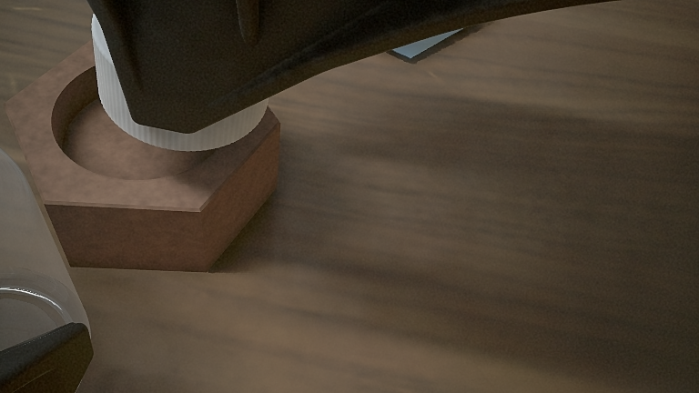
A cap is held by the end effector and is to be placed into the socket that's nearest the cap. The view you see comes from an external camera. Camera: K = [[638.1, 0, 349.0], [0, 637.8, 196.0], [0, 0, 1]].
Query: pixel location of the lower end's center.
[186, 88]
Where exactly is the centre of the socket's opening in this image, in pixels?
[144, 112]
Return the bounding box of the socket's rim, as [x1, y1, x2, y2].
[51, 54, 233, 180]
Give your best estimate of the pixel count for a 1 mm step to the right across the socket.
4.3
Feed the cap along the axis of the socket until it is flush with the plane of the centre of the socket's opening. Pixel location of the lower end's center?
[190, 129]
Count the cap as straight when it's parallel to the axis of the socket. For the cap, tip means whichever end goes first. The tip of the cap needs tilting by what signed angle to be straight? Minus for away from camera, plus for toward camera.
+2°
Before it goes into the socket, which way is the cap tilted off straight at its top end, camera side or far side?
Camera side
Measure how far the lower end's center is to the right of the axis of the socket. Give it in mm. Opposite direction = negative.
10.1
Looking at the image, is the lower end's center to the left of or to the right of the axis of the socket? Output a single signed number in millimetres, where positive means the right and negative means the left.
10.1
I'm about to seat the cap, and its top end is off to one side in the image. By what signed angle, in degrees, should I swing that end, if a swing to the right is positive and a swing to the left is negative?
-5°
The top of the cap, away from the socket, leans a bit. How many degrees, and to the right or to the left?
5° to the right
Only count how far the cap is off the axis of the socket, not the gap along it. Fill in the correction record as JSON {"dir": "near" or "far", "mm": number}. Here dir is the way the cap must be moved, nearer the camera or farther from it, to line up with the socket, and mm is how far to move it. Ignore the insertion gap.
{"dir": "far", "mm": 7.4}
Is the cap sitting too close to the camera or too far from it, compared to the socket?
Too close
